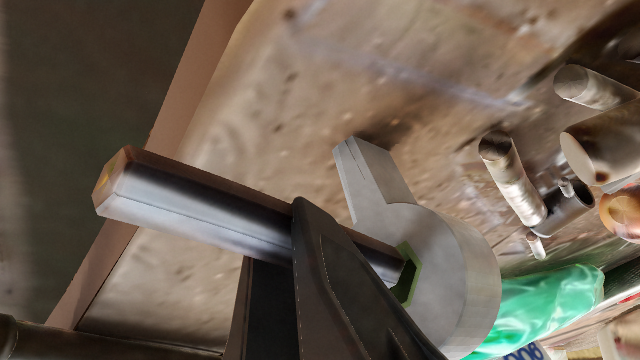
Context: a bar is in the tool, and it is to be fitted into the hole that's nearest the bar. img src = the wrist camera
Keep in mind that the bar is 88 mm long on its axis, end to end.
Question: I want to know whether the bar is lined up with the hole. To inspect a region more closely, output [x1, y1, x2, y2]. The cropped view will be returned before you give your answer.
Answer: [220, 150, 430, 360]
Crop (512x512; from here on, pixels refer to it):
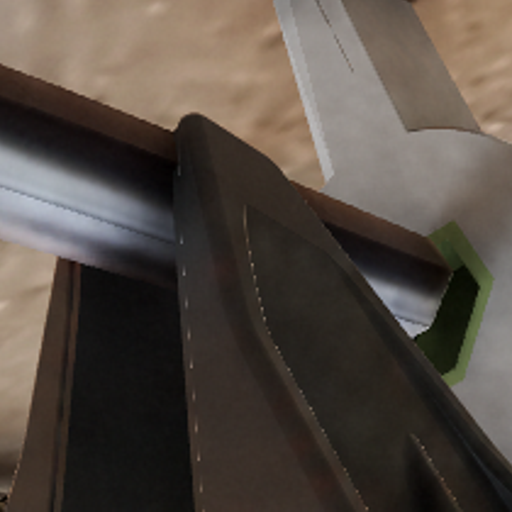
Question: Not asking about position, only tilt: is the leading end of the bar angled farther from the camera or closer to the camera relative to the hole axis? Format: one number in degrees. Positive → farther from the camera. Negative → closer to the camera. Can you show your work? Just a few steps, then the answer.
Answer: Leading end at (413, 297)
50 mm back along its center line: (100, 193)
If it were straight, that would be at (108, 249)
The difference has a component of 20.5 px farther from the camera
At about 7.21 px/mm, that's 20.5 / 7.21 = 2.8 mm
Its tail end leans asin(2.8 / 50) = 3° that way, so its leading end points closer to the camera
=> -3
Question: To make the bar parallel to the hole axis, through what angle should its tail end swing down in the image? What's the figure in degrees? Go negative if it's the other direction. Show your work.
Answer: Leading end at (413, 297)
50 mm back along its center line: (100, 193)
If it were straight, that would be at (108, 249)
The difference has a component of 55.3 px up in the image
At about 10.69 px/mm, that's 55.3 / 10.69 = 5.2 mm
Its tail end leans asin(5.2 / 50) = 6° that way, so its leading end points down in the image
=> 6
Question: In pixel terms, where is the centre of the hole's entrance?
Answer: (421, 320)
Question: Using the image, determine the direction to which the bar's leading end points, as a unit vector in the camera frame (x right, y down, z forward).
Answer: [0.68, 0.31, 0.67]
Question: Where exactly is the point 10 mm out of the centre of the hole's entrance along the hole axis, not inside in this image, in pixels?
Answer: (372, 313)
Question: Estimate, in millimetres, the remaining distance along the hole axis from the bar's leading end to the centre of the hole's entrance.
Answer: 2.2 mm
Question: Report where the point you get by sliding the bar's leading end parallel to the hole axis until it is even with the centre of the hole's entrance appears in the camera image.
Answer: (423, 299)
